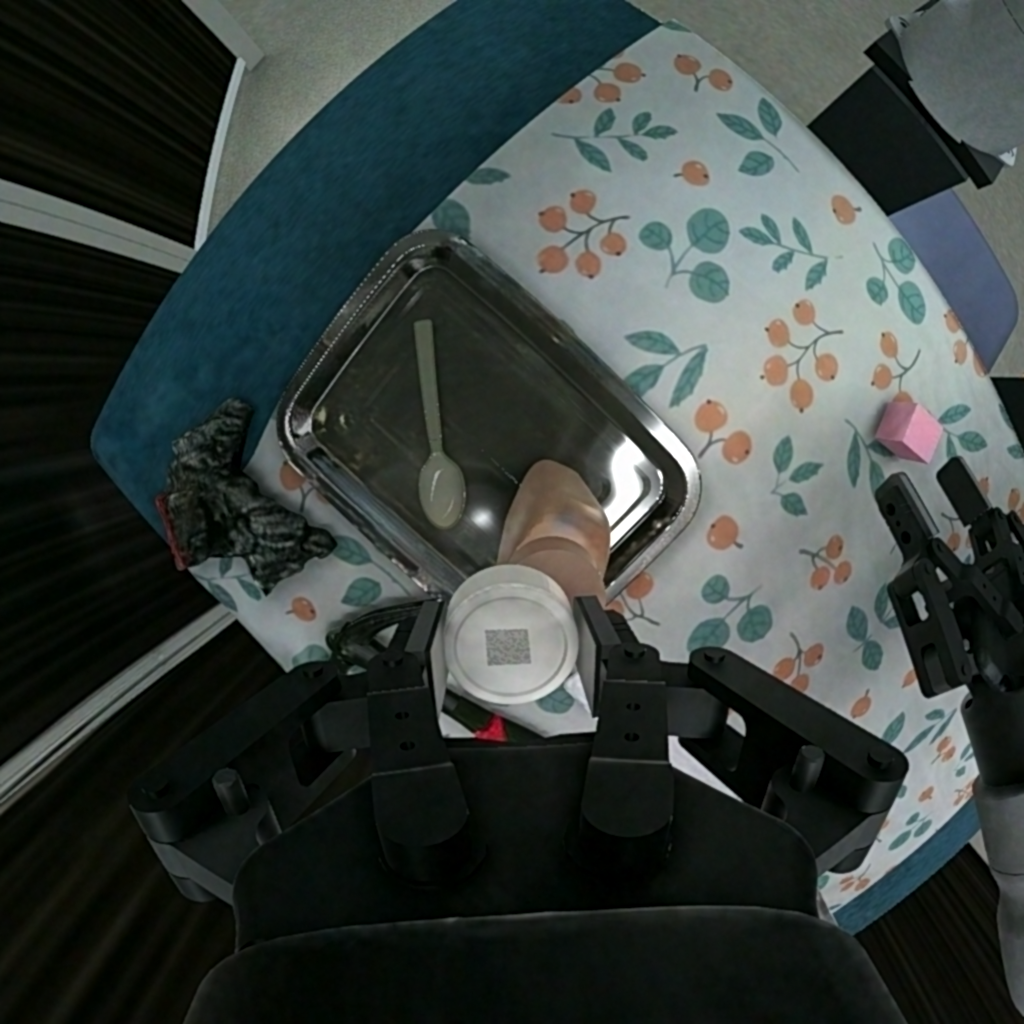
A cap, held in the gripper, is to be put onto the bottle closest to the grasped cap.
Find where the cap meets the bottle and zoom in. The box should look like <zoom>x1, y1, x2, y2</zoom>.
<zoom>380, 490, 680, 790</zoom>
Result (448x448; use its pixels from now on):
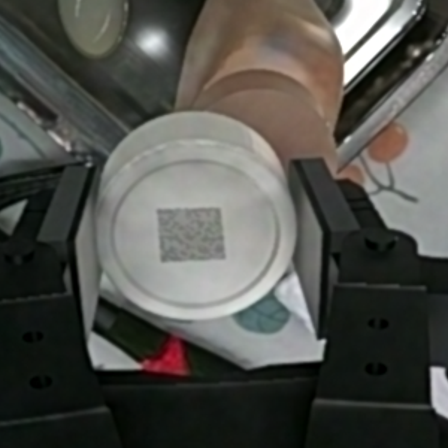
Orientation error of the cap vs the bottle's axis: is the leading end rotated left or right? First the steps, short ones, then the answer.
Leading end at (193, 200)
10 mm back along its center line: (194, 220)
If it were straight, that would be at (191, 220)
The difference has a component of 3.0 px right
At about 4.85 px/mm, that's 3.0 / 4.85 = 0.6 mm
Its back end leans asin(0.6 / 10) = 3° that way, so its leading end points left
Answer: Left
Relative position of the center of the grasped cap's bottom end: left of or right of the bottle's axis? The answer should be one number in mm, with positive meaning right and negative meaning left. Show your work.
Leading end at (193, 200), bottle at (259, 164)
Gap along the axis ≈ 12.9 mm
Pushed straight on, it lands at (195, 177)
Its miss has a component of 64.9 px left
Scale that way ≈ 4.28 px/mm
Offset = 64.9 / 4.28 = 15.2 mm
Answer: -15.2
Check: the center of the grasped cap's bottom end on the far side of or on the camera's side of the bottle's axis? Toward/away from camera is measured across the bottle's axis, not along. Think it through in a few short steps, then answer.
Leading end at (193, 200), bottle at (259, 164)
Gap along the axis ≈ 12.9 mm
Pushed straight on, it lands at (195, 177)
Its miss has a component of 11.6 px away from the camera
Scale that way ≈ 3.93 px/mm
Offset = 11.6 / 3.93 = 3.0 mm
Answer: Far side
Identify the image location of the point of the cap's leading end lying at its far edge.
(195, 280)
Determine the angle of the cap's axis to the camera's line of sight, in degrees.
25 degrees
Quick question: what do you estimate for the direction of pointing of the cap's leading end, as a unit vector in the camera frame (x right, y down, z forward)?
[-0.03, -0.21, 0.98]
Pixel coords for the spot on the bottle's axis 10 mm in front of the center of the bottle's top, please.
(261, 181)
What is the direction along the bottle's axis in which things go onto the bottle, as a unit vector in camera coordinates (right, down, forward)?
[0.03, -0.21, 0.98]
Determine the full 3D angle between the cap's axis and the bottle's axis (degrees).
4 degrees
